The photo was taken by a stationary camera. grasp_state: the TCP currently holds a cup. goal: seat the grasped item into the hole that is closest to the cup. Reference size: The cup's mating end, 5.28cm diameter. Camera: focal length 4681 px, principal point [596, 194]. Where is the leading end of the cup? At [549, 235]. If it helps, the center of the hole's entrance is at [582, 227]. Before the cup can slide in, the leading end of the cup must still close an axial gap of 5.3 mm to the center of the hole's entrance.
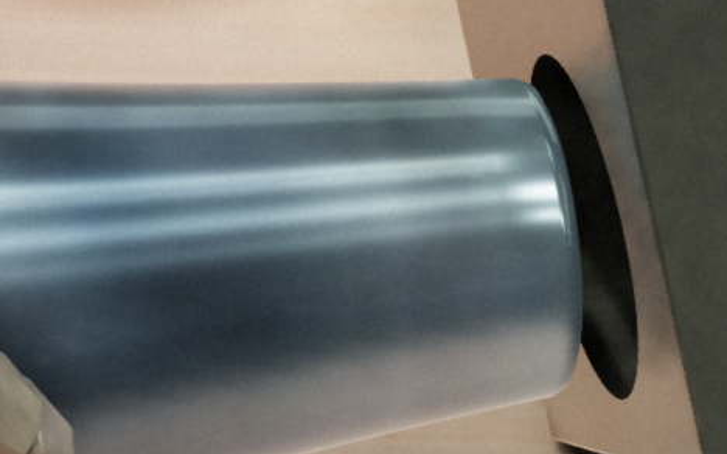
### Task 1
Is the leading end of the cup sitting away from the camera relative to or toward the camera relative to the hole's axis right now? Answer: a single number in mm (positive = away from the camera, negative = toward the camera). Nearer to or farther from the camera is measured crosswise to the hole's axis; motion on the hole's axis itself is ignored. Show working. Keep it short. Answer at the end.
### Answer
Leading end at [549, 235], hole at [582, 227]
Gap along the axis ≈ 5.3 mm
Pushed straight in, it lands at [582, 227]
Its miss has a component of 0.2 px toward the camera
Scale that way ≈ 1.4 px/mm
Offset = 0.2 / 1.4 = 0.1 mm
=> -0.1
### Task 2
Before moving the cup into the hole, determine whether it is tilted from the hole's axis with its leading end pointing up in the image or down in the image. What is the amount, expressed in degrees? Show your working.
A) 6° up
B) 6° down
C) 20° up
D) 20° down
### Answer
Leading end at [549, 235]
50 mm back along its center line: [221, 274]
If it were straight, that would be at [228, 310]
The difference has a component of 36.4 px up in the image
At about 6.74 px/mm, that's 36.4 / 6.74 = 5.4 mm
Its back end leans asin(5.4 / 50) = 6° that way, so its leading end points down in the image
=> B
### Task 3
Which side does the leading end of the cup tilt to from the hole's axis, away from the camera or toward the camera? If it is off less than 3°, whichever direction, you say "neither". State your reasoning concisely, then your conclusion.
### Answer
If it were straight, the cup would be seen about 78° from end-on
It's seen about 79° from end-on
Its back end leans 79 - 78 = 1° away from the camera, so its leading end points toward the camera
=> neither
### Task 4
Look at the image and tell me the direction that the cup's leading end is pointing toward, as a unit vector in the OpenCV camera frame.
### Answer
[0.97, -0.11, 0.21]
